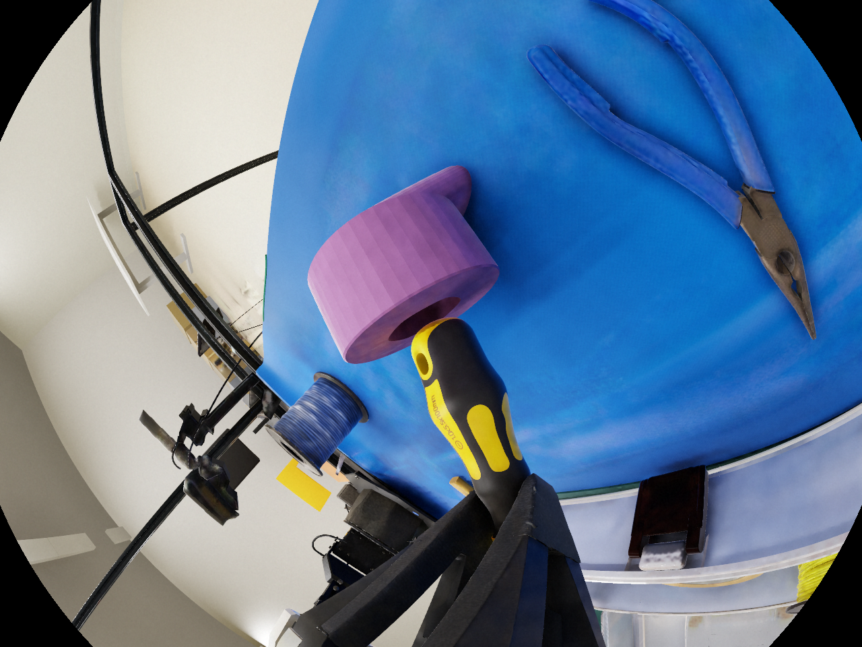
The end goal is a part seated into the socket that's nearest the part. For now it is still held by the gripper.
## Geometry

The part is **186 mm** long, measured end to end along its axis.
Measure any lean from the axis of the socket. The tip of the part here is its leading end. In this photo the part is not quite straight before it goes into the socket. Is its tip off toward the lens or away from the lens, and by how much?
Away from the lens, 7°
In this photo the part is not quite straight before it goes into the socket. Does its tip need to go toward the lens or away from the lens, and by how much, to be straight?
Toward the lens, 7°
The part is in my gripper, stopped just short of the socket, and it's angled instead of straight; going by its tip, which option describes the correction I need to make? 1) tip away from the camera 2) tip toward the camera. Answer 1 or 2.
2
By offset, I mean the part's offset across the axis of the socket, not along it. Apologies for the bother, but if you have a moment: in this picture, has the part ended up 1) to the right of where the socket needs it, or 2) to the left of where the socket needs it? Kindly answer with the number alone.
1
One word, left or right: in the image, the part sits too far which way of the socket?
right
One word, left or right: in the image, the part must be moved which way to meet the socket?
left
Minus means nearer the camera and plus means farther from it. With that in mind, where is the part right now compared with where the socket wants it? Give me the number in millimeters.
+3.3 mm
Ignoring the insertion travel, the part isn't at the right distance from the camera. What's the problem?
It's too far from the camera.
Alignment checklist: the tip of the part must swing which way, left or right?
left
